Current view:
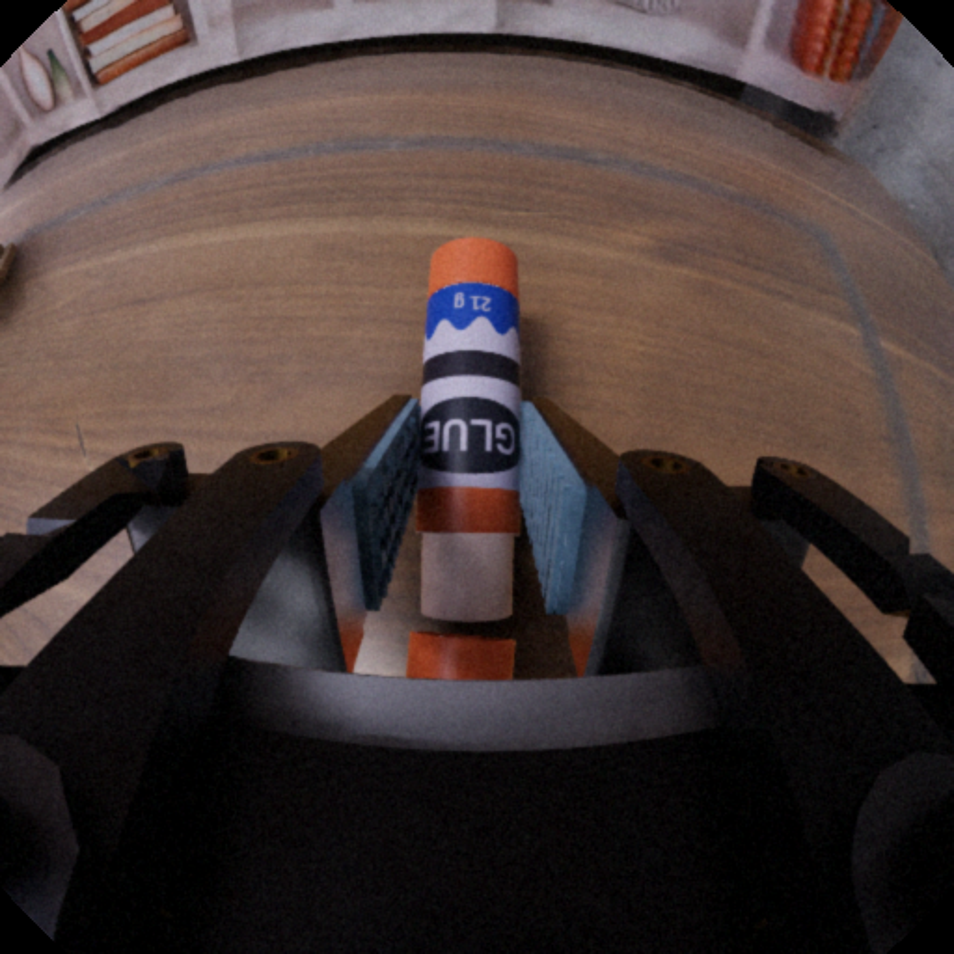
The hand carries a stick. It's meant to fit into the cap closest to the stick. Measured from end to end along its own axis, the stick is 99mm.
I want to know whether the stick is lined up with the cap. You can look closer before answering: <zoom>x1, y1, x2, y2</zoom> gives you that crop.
<zoom>240, 290, 640, 690</zoom>
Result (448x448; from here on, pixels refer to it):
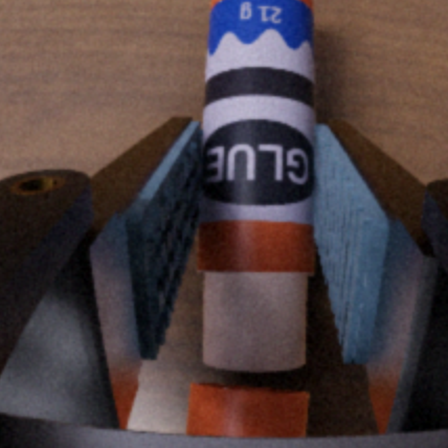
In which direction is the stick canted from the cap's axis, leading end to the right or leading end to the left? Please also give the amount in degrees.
Right, 4°
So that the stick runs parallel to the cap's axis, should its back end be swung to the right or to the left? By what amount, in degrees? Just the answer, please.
Right, 4°
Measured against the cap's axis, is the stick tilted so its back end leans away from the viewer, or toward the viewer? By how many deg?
Toward, 11°
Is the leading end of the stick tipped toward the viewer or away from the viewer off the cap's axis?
Away
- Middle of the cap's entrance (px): (249, 388)
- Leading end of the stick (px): (253, 361)
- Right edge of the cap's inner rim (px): (303, 392)
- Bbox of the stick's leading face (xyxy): [203, 353, 304, 372]
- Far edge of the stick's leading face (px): (254, 353)
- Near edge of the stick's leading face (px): (253, 372)
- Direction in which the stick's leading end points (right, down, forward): [-0.02, 0.99, -0.13]
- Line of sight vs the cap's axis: 88°
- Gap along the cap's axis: 6.0 mm
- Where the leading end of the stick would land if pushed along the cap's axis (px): (251, 388)
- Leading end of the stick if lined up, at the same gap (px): (252, 361)
